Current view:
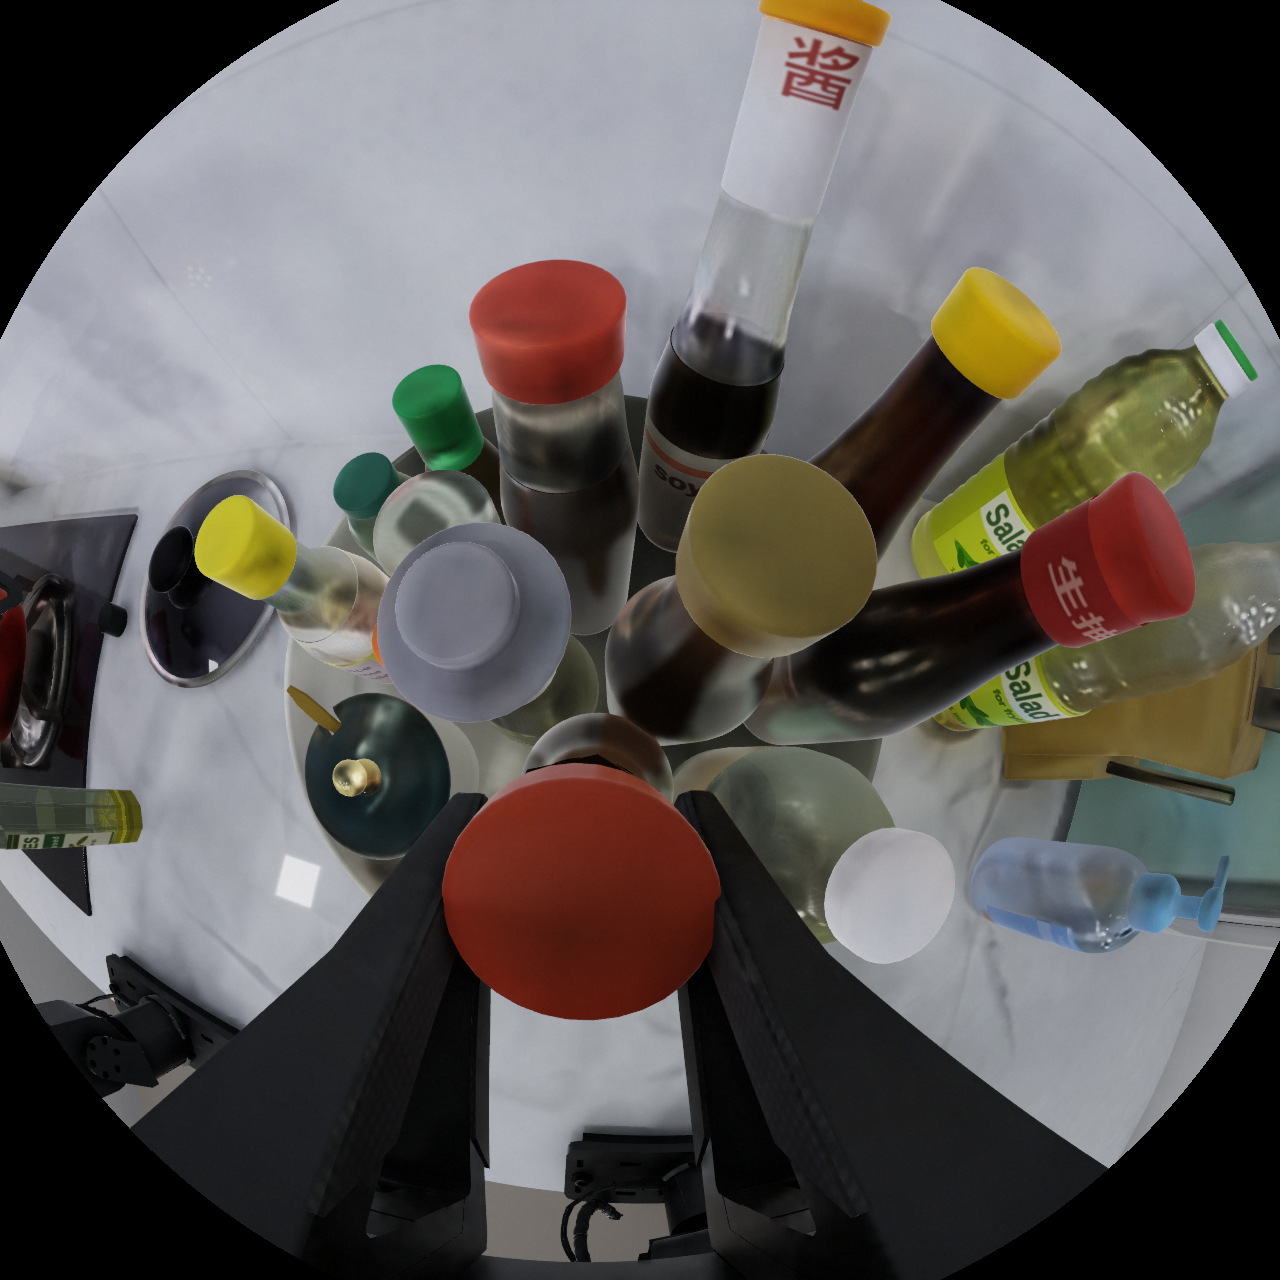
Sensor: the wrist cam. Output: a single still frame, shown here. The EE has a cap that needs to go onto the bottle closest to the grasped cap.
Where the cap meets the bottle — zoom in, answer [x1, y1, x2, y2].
[410, 660, 760, 1010]
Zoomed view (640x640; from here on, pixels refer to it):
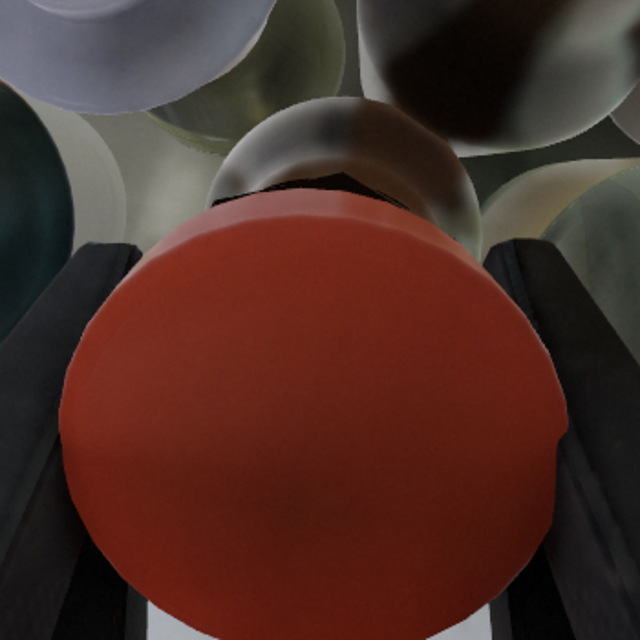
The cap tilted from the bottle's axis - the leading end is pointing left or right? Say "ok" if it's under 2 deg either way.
Left
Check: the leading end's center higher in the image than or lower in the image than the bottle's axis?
Lower
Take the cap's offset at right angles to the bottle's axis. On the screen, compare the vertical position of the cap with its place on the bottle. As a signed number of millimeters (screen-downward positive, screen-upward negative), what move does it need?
-3.2 mm
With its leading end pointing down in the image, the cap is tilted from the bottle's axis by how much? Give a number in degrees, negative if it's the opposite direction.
-7
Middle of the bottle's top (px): (316, 339)
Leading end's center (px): (313, 387)
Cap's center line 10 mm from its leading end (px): (316, 443)
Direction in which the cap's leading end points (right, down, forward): [-0.13, 0.11, 0.99]
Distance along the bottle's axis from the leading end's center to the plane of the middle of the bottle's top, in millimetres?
Can't tell exactly when looking along the axis: probably 0 to 11 mm. A side view would settle it.
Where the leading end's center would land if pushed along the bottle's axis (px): (315, 380)
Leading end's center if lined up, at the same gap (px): (314, 345)
